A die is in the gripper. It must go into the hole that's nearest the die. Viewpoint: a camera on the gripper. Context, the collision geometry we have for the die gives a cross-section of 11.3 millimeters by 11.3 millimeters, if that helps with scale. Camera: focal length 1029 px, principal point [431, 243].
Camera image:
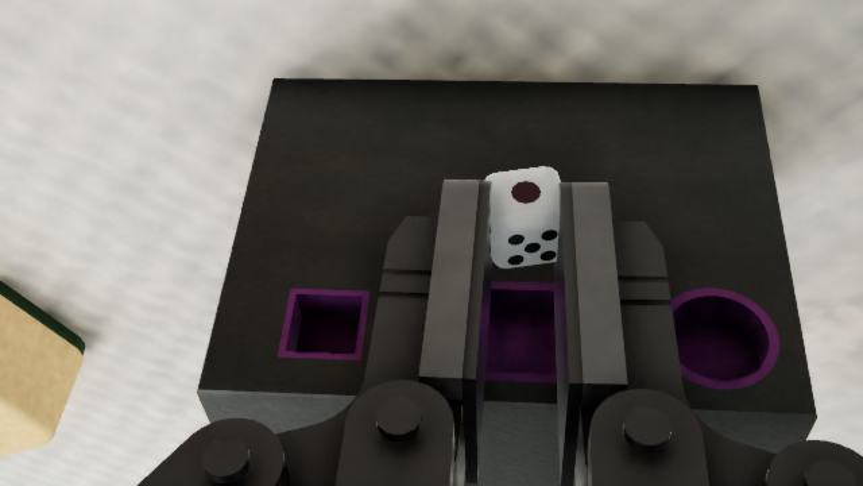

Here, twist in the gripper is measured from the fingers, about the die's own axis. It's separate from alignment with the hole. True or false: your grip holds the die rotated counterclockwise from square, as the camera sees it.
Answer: True
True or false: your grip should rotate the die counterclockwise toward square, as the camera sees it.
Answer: False
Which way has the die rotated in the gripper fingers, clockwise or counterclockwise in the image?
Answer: Counterclockwise
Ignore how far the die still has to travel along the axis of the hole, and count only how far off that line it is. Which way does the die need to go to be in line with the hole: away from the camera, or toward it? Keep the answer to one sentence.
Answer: It needs to go toward the camera.
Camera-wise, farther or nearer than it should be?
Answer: Farther
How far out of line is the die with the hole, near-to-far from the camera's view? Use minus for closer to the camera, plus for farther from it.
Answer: +5.4 mm
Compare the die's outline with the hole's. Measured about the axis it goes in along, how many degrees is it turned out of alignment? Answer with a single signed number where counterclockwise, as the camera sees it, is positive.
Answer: +12 degrees
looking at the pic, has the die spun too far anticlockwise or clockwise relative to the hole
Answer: anticlockwise
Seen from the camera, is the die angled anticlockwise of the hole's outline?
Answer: Yes
